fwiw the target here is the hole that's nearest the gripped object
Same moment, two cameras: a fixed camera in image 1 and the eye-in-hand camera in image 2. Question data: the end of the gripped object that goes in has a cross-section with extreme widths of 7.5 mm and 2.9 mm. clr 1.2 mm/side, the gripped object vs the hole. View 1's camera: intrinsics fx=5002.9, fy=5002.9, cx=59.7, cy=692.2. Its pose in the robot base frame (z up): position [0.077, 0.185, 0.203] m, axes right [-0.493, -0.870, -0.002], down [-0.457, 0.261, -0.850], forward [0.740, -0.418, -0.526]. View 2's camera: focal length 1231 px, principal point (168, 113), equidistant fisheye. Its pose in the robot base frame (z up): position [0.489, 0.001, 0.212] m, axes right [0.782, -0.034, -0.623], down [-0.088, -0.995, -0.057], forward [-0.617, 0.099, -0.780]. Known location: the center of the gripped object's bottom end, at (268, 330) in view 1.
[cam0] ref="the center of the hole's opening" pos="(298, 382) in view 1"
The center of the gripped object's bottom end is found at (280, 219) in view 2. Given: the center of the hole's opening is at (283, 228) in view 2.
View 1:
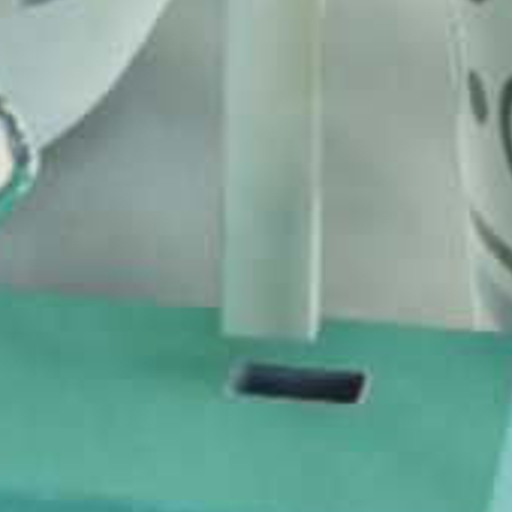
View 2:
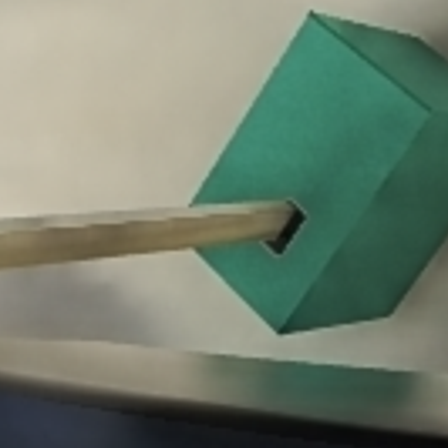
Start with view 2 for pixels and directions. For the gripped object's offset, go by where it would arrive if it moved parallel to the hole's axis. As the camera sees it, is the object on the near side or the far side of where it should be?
the near side

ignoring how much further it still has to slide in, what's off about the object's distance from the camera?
it's too close

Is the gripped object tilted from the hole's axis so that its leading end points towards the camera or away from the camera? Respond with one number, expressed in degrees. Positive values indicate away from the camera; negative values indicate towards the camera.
3

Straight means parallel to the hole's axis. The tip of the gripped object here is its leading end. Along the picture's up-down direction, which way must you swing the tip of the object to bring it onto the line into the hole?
Downward

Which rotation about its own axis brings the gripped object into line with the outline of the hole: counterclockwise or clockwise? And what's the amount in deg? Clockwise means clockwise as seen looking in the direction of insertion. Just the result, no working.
clockwise, 1 degree

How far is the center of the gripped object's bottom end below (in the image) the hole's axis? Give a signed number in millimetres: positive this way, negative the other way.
-2
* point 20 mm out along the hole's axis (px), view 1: (304, 146)
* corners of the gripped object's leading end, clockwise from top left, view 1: (224, 319), (318, 327), (313, 341), (218, 334)
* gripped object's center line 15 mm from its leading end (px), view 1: (273, 147)
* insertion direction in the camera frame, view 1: [0.00, 0.85, 0.53]
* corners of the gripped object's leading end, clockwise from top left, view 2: (284, 199), (296, 208), (275, 240), (264, 230)
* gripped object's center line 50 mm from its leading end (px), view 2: (112, 236)
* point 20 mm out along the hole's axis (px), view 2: (220, 230)
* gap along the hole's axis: 4 mm
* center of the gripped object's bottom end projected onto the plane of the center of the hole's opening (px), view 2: (292, 219)
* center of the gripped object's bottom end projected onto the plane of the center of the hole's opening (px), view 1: (267, 377)

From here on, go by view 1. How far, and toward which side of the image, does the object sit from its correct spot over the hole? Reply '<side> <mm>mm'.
left 2mm

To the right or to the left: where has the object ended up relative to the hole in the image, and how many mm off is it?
To the left, 2 mm
